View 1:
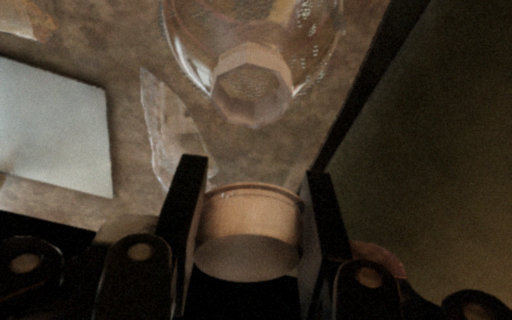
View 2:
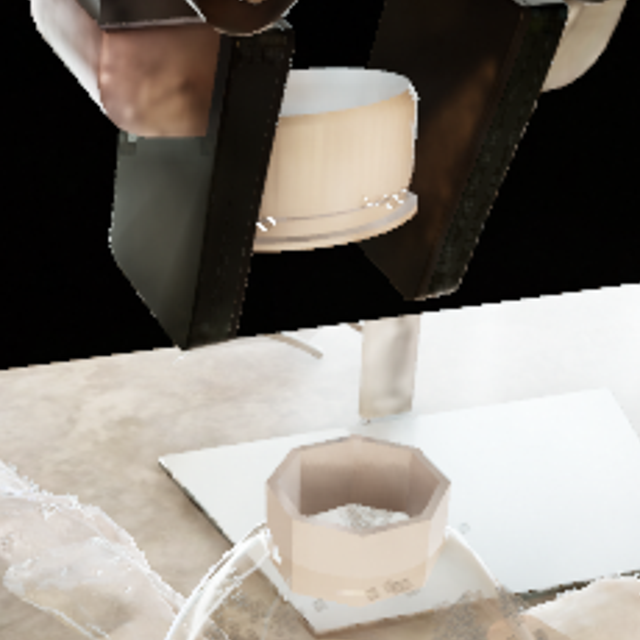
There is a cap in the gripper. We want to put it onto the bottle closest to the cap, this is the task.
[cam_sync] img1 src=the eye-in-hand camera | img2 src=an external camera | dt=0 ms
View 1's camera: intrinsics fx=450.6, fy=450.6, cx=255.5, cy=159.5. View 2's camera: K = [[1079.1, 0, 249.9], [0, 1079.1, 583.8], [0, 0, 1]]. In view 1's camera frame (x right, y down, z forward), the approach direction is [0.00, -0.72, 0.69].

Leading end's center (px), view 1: (250, 213)
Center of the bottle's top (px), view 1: (250, 98)
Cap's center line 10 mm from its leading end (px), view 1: (249, 246)
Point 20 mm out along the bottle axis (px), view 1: (250, 144)
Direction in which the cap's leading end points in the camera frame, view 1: [0.00, -0.78, 0.63]
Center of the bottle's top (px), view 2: (358, 481)
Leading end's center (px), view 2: (294, 214)
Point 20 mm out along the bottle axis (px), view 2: (365, 344)
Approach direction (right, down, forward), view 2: [0.02, 0.78, 0.62]
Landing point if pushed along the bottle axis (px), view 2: (293, 441)
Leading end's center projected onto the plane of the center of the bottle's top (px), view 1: (250, 131)
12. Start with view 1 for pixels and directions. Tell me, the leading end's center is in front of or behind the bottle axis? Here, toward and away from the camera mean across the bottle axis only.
Behind
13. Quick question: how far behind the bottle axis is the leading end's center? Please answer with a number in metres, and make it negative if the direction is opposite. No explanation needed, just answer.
0.0137
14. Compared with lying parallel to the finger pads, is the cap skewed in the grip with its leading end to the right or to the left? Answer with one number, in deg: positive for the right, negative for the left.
-4
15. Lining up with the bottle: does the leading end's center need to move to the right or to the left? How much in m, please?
0.0001 m left
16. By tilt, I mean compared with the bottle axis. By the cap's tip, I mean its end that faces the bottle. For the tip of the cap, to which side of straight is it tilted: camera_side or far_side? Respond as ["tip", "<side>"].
["tip", "camera_side"]
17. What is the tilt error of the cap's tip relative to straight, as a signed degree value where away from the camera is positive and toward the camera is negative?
-5°
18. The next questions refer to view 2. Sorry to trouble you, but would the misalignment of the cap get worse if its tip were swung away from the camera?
No
